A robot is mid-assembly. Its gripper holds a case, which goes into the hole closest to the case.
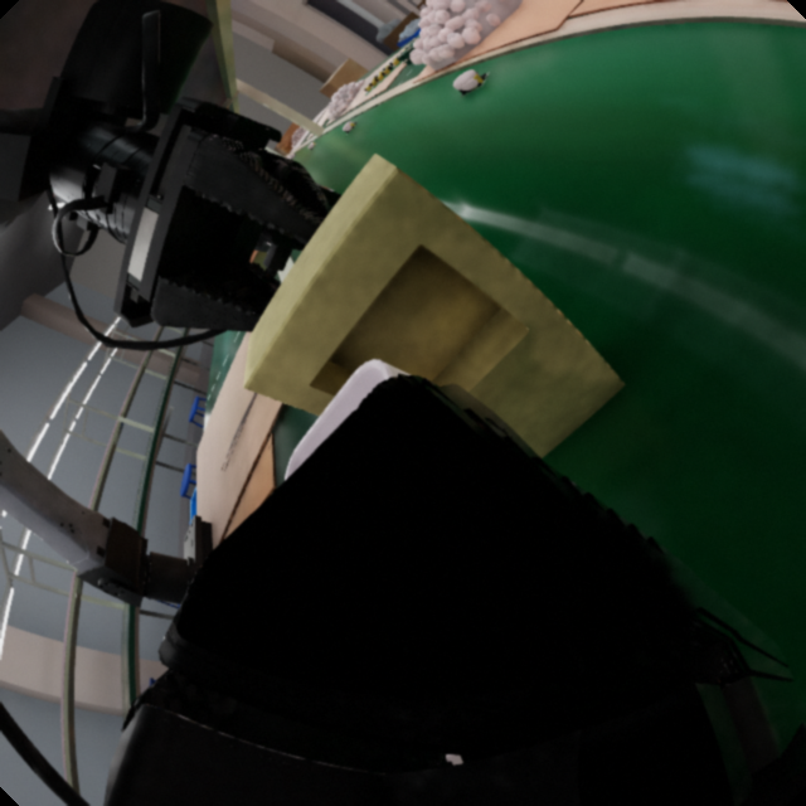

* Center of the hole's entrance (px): (424, 355)
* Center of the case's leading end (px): (391, 435)
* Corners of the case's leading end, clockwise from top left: (365, 356), (486, 415), (408, 487), (289, 455)
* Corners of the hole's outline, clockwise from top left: (420, 243), (530, 330), (427, 432), (308, 385)
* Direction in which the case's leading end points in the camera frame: [-0.24, -0.68, 0.69]
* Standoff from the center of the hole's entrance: 13 mm
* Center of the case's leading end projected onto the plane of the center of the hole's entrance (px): (381, 403)
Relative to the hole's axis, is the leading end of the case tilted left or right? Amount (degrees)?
0°
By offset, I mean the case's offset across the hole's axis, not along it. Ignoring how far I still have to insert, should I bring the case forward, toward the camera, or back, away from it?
I should bring it forward.
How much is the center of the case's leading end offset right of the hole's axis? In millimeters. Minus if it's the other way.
-16
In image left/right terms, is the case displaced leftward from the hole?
Yes
